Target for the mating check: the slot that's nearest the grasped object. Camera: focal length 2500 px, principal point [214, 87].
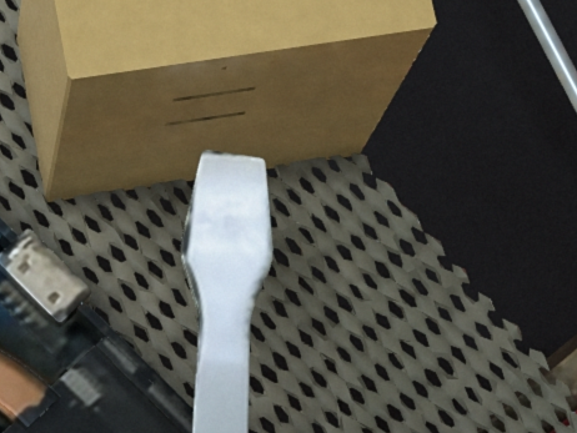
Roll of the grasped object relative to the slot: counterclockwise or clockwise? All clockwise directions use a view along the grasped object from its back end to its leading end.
counterclockwise
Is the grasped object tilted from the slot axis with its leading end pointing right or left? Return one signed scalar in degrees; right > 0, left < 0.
13
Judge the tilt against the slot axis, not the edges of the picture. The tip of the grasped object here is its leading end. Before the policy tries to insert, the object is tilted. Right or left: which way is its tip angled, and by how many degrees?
Right, 13 degrees
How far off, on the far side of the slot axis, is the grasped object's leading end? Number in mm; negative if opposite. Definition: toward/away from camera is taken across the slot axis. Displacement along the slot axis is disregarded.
-3.5
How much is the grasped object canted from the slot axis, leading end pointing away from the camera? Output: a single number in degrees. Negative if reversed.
3
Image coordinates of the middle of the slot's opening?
[214, 94]
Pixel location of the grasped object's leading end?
[232, 150]
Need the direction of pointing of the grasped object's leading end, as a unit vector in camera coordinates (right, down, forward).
[0.04, -0.94, 0.33]
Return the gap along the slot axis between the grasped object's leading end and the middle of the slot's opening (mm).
10.6 mm
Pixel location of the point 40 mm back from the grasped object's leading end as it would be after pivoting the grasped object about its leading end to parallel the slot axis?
[283, 403]
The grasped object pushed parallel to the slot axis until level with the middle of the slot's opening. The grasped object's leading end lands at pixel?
[219, 86]
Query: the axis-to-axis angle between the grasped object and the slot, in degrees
13°
